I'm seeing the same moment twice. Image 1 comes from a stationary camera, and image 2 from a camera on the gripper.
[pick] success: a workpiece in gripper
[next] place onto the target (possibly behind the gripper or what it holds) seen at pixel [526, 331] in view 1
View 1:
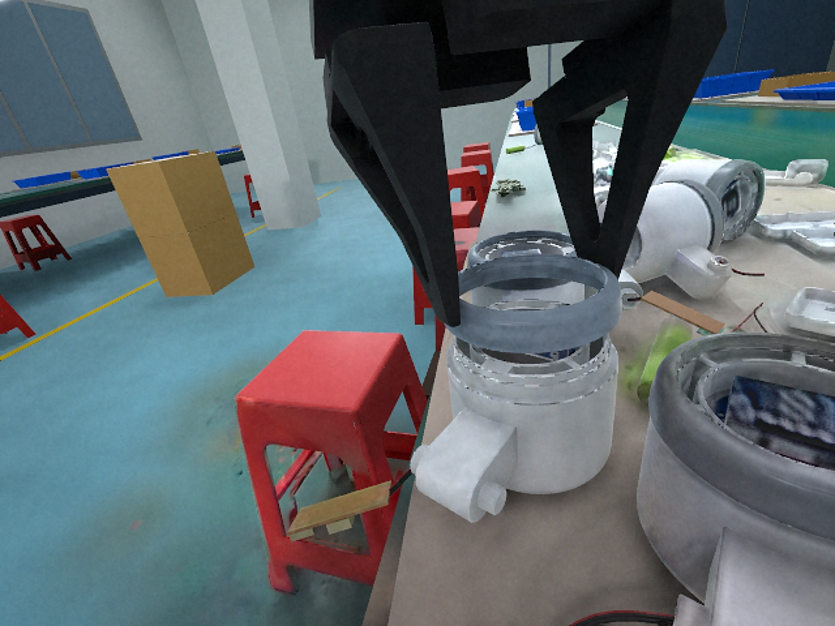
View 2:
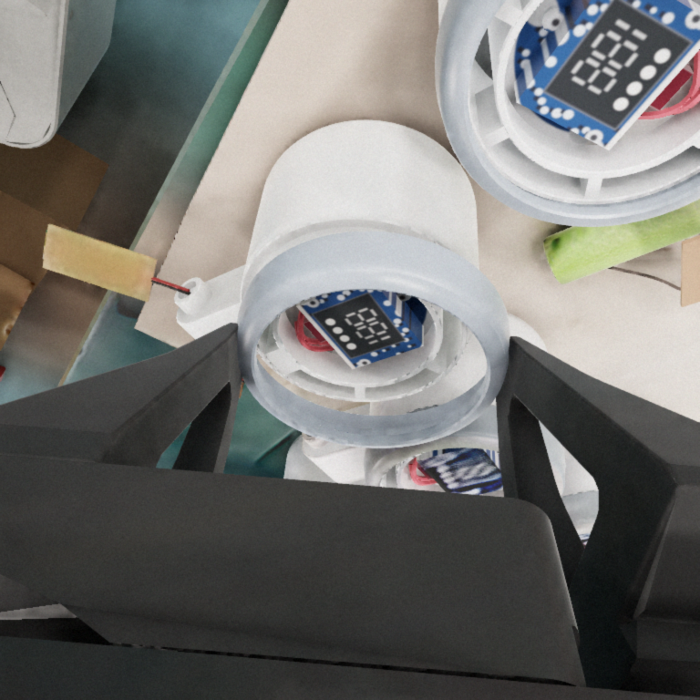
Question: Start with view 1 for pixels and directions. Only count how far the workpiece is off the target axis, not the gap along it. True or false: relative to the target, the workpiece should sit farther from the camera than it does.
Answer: False
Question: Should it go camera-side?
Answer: Yes.
